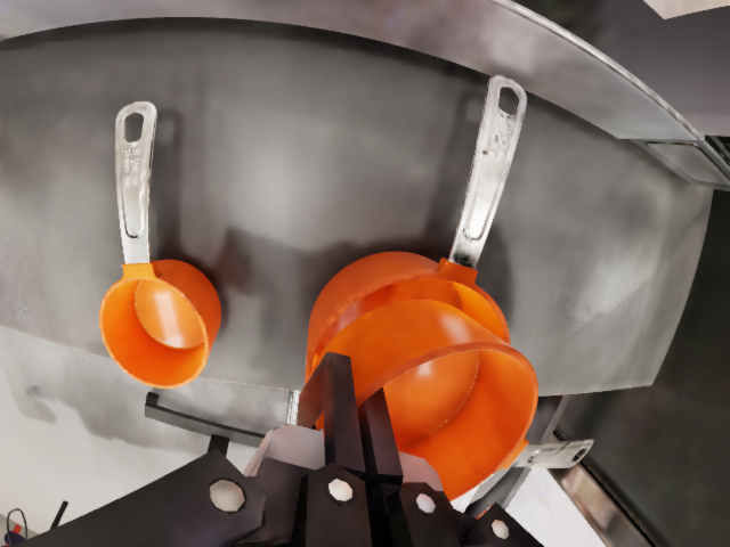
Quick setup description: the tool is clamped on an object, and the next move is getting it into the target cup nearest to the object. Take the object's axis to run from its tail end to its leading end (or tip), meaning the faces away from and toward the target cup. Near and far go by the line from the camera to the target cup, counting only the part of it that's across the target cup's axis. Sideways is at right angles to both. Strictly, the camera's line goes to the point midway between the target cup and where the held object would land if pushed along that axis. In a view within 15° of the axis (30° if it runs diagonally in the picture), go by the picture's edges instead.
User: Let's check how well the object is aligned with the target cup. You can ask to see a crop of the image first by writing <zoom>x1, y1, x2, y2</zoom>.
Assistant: <zoom>190, 150, 570, 530</zoom>
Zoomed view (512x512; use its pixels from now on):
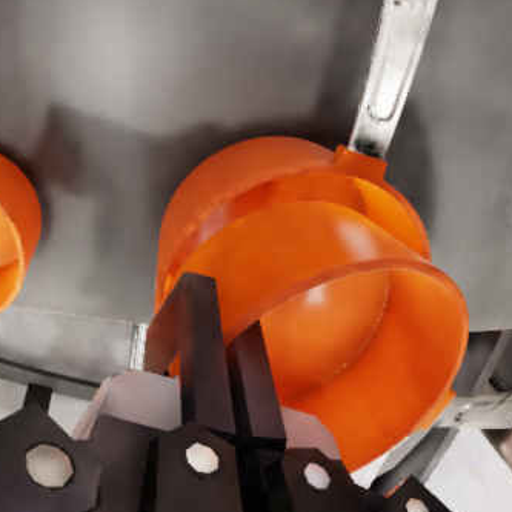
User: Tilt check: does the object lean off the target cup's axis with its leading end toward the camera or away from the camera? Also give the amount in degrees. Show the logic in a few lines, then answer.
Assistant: If it were straight, the object would be seen about 38° from end-on
It's seen about 43° from end-on
Its tail end leans 43 - 38 = 5° away from the camera, so its leading end points toward the camera
=> 5 degrees toward
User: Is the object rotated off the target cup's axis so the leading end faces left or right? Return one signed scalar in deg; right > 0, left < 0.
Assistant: -5
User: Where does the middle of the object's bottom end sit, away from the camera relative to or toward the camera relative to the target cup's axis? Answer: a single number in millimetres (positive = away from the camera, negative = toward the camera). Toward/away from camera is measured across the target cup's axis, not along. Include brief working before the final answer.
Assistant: Leading end at (283, 316), target cup at (303, 306)
Gap along the axis ≈ 9.5 mm
Pushed straight in, it lands at (275, 298)
Its miss has a component of 20.0 px toward the camera
Scale that way ≈ 2.67 px/mm
Offset = 20.0 / 2.67 = 7.5 mm
=> -7.5
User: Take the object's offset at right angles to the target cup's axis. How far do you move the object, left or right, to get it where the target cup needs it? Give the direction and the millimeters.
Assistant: 6.5 mm right
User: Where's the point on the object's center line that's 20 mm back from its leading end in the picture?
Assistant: (312, 362)
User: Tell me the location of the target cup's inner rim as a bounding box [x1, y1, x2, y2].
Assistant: [162, 173, 425, 406]
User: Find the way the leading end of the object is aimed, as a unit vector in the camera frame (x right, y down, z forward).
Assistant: [-0.27, -0.32, 0.91]
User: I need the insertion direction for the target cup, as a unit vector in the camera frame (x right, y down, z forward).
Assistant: [-0.16, -0.28, 0.95]
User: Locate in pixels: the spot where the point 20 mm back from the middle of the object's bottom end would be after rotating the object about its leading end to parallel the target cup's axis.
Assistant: (303, 361)
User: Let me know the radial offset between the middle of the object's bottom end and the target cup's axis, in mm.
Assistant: 9.9
